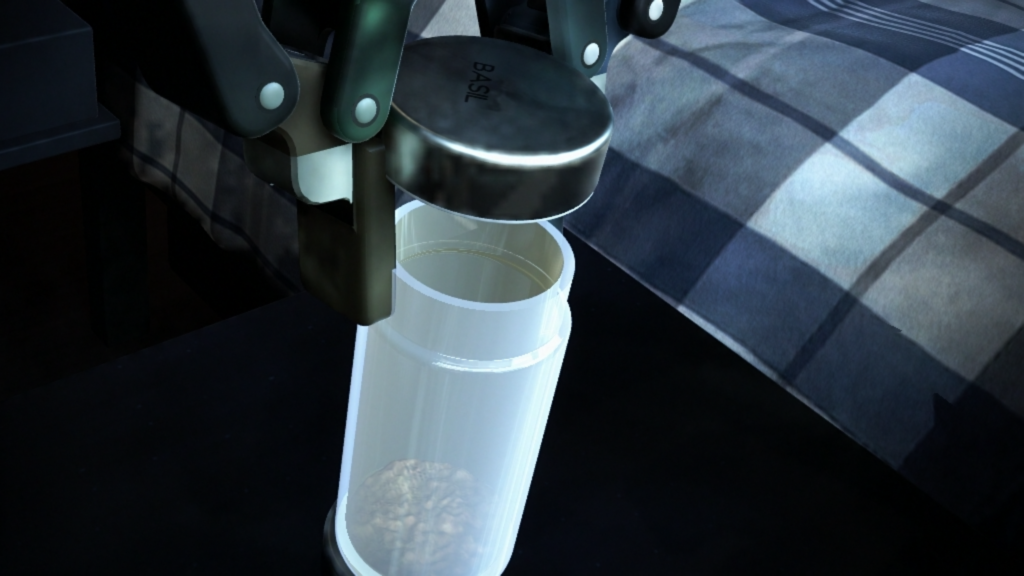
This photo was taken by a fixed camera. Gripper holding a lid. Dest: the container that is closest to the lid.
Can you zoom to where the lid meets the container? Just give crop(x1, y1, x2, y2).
crop(250, 30, 660, 440)
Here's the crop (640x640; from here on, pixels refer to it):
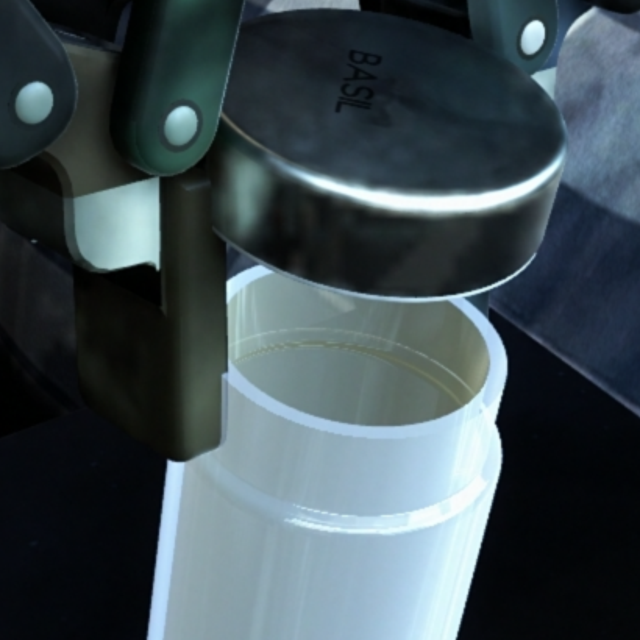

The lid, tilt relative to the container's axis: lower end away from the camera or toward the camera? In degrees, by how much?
away, 1°

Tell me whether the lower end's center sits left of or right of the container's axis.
left

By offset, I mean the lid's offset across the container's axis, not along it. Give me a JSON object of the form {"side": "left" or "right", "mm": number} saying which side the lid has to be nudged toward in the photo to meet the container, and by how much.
{"side": "right", "mm": 2.0}

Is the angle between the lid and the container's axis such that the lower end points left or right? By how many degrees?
left, 2°

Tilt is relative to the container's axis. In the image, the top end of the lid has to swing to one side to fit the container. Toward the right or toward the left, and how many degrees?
Toward the left, 2°

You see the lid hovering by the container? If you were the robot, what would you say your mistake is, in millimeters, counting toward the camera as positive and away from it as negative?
-4.6 mm

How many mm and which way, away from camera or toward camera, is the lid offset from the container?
4.6 mm away from the camera.

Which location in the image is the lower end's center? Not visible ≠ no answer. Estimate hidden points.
[364, 194]

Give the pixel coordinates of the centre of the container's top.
[356, 339]

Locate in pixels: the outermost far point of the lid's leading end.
[380, 107]

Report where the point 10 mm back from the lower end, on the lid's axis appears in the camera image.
[380, 122]

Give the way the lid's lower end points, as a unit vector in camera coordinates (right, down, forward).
[-0.20, 0.77, 0.61]

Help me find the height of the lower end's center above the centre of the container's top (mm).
17.9 mm

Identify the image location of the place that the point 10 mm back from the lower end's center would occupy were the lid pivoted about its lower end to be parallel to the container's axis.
[377, 120]

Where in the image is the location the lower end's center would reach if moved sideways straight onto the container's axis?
[377, 216]

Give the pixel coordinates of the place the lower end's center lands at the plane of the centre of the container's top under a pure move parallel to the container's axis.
[343, 316]
